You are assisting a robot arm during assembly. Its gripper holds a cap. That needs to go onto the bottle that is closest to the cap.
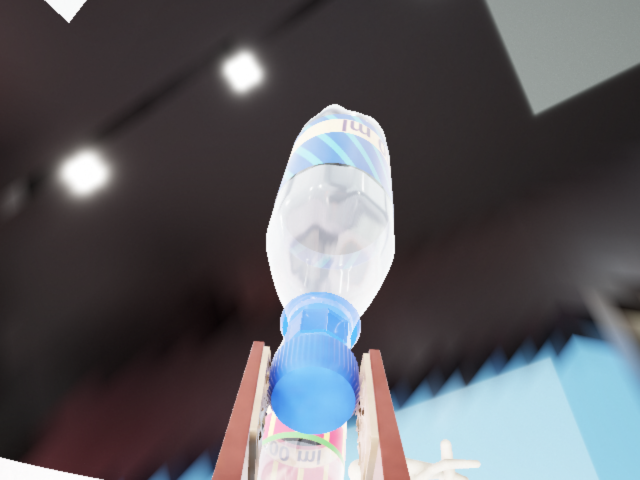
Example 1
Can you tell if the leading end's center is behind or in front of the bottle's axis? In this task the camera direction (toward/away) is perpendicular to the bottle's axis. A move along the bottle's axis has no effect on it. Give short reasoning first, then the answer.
Leading end at (314, 371), bottle at (316, 354)
Gap along the axis ≈ 12.0 mm
Pushed straight on, it lands at (317, 348)
Its miss has a component of 6.4 px toward the viewer
Scale that way ≈ 2.1 px/mm
Offset = 6.4 / 2.1 = 3.0 mm
So: in front
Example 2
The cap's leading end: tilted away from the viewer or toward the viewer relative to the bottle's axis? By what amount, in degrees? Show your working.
If it were straight, the cap would be seen about 43° from end-on
It's seen about 36° from end-on
Its tail end leans 43 - 36 = 7° toward the viewer, so its leading end points away from the viewer
So: 7 deg away
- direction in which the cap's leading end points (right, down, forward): [0.02, -0.40, 0.92]
